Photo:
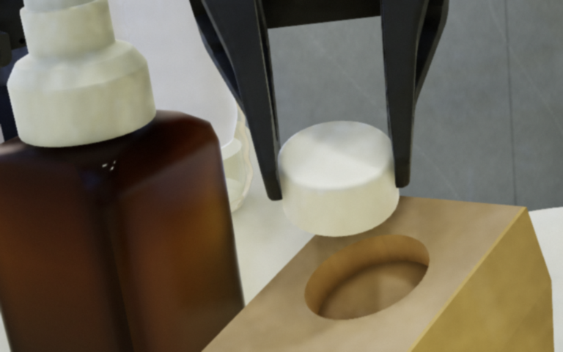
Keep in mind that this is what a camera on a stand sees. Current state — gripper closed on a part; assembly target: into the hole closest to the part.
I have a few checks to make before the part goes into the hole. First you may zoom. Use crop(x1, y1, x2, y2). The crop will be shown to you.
crop(190, 52, 490, 352)
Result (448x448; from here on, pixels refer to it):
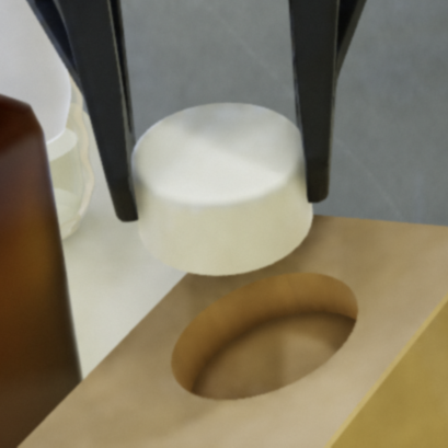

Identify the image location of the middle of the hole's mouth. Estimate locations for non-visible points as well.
[263, 333]

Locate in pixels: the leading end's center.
[225, 218]

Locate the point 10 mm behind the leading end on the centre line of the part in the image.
[220, 173]

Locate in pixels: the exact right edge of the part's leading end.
[308, 198]

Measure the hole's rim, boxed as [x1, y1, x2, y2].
[171, 272, 357, 399]

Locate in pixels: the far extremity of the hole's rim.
[242, 286]

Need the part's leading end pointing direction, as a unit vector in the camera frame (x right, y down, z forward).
[0.12, 0.79, 0.60]

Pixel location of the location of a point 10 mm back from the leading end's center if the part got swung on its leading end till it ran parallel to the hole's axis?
[204, 171]

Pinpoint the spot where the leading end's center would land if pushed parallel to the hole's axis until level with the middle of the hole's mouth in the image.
[259, 297]

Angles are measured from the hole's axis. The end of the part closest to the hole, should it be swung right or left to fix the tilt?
It should be swung right.

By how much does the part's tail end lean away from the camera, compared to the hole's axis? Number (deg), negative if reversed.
-12

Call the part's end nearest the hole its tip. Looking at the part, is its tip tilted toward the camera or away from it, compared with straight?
away

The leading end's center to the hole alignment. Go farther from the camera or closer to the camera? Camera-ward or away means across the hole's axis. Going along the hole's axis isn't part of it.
closer

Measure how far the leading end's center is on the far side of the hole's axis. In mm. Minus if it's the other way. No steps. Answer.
+11.3
